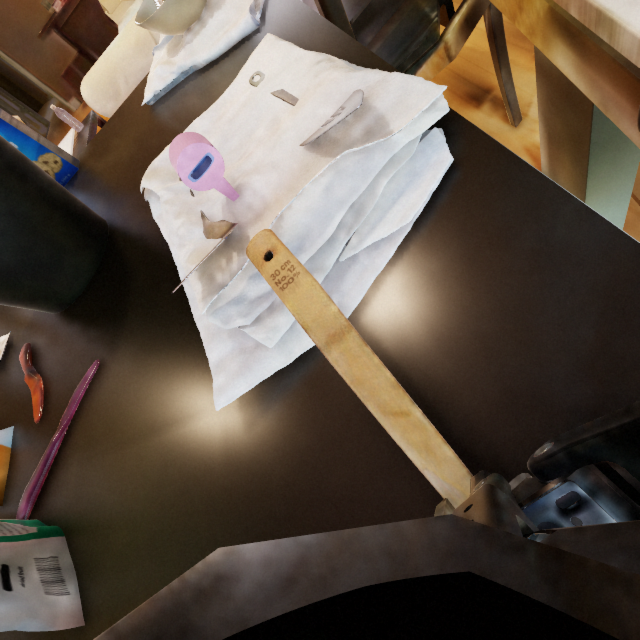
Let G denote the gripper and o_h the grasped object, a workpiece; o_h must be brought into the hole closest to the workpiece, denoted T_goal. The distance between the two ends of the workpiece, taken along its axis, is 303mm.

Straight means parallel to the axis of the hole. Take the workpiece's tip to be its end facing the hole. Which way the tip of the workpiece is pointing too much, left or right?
It points too much to the left.

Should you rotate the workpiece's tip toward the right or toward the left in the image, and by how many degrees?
Toward the right, 4°
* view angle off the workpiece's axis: 43°
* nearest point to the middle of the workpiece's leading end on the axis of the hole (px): (256, 238)
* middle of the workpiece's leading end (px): (256, 239)
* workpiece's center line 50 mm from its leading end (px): (297, 289)

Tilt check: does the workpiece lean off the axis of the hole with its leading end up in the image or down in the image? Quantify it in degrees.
up, 6°
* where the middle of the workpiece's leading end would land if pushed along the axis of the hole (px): (202, 168)
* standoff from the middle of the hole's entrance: 124.6 mm
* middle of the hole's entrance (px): (201, 168)
